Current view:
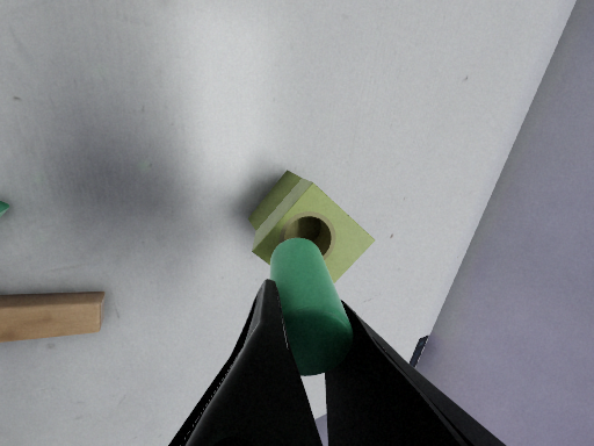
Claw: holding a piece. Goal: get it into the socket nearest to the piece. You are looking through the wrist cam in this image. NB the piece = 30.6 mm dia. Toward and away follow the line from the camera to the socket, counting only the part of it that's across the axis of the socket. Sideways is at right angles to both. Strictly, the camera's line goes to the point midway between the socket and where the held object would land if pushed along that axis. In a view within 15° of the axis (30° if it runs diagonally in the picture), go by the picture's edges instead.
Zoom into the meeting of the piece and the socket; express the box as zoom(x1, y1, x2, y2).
zoom(210, 170, 420, 380)
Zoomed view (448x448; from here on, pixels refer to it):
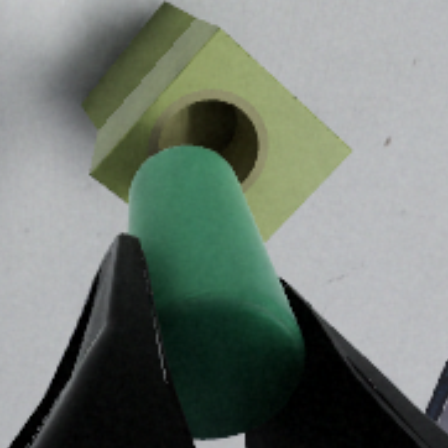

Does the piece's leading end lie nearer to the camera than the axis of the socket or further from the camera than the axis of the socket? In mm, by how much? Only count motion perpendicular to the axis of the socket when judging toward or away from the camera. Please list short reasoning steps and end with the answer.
Leading end at (184, 194), socket at (208, 149)
Gap along the axis ≈ 23.5 mm
Pushed straight in, it lands at (175, 165)
Its miss has a component of 2.5 px further from the camera
Scale that way ≈ 2.92 px/mm
Offset = 2.5 / 2.92 = 0.9 mm
=> 0.9 mm further

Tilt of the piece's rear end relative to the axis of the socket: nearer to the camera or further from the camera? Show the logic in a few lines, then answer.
If it were straight, the piece would be seen about 24° from end-on
It's seen about 28° from end-on
Its rear end leans 28 - 24 = 4° further from the camera, so its leading end points nearer to the camera
=> Further

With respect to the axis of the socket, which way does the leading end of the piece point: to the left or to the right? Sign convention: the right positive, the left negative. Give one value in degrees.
+3
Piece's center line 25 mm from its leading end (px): (192, 245)
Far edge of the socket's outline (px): (225, 194)
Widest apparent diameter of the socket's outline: 103 px
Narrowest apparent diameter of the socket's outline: 96 px
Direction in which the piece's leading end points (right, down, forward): [-0.08, -0.32, 0.94]
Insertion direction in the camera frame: [-0.11, -0.24, 0.96]
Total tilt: 5°
